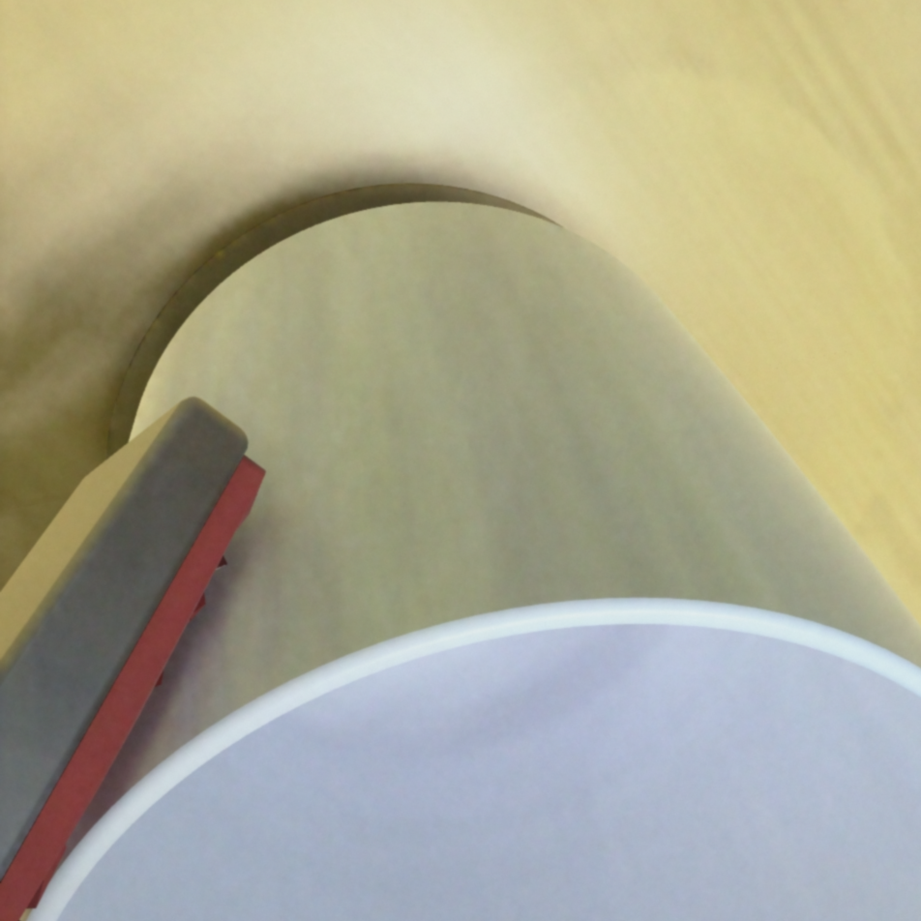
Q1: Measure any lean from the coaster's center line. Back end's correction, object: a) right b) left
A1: a
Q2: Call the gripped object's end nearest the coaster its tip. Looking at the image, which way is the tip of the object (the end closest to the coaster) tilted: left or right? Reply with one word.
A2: right
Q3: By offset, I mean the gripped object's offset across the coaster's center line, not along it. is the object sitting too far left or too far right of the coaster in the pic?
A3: too far left
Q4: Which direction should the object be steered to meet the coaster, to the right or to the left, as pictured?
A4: It should be steered to the right.
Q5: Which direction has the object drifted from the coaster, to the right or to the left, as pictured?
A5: It has drifted to the left.
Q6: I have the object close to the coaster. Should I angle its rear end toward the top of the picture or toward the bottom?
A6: Top
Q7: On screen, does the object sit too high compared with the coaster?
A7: Yes
